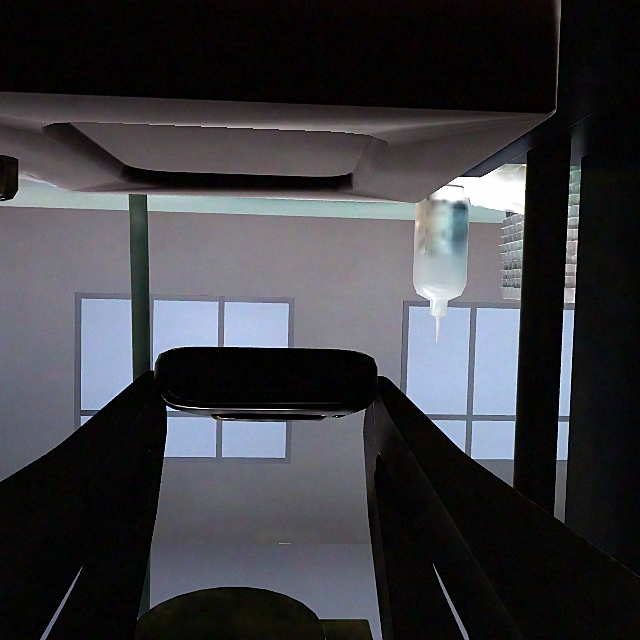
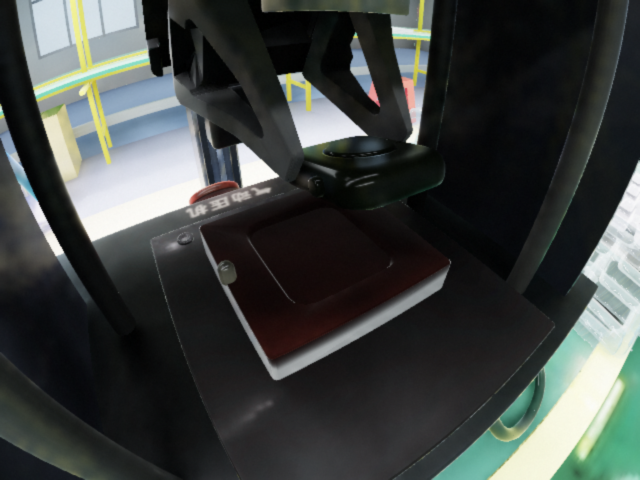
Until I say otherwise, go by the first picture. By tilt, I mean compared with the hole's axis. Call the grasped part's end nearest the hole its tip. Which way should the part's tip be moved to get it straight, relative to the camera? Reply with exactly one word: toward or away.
toward
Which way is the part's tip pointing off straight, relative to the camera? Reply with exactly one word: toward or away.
away
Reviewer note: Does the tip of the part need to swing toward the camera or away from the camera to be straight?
The tip needs to swing 13° toward the camera.
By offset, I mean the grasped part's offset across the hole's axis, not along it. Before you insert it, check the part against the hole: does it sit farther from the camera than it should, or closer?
Farther
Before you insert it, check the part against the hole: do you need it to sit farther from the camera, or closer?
Closer
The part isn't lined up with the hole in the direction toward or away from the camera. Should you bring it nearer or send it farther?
Nearer
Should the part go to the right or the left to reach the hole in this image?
The left
